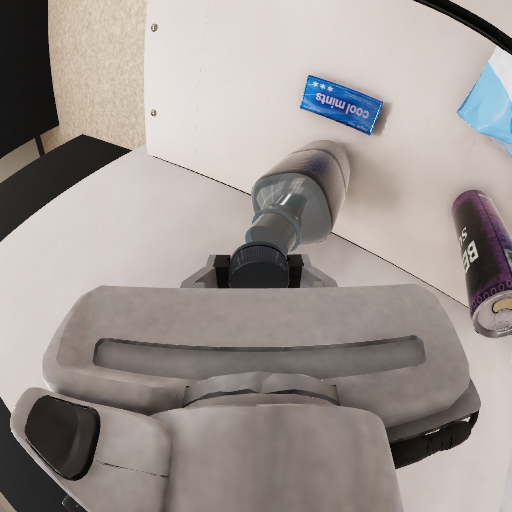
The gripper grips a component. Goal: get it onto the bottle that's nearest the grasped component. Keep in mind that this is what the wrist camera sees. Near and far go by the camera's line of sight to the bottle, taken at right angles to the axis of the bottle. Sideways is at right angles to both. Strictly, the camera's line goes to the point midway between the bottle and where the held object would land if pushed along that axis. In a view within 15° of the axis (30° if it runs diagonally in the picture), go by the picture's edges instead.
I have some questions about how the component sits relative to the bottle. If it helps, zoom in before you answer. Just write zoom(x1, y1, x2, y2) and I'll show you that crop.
zoom(200, 190, 300, 290)
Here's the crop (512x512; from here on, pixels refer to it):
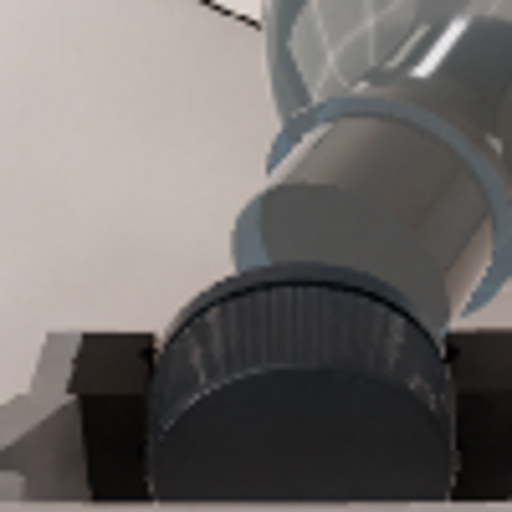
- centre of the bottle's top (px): [337, 283]
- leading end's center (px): [300, 381]
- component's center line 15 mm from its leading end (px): [301, 461]
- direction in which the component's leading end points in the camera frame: [0.00, -0.63, 0.77]
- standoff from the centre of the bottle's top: 12.1 mm
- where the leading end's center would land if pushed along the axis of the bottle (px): [339, 325]
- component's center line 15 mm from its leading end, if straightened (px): [247, 458]
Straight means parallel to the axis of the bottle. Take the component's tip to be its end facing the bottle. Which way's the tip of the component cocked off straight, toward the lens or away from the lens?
Away
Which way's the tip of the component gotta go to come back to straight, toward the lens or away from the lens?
Toward
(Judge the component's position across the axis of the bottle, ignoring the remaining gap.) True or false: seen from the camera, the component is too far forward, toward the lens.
False
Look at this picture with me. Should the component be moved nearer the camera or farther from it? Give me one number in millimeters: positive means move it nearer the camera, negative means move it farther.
+6.6 mm
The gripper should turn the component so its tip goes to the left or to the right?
So the tip goes to the right.
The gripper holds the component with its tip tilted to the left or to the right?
The tip is tilted to the left.
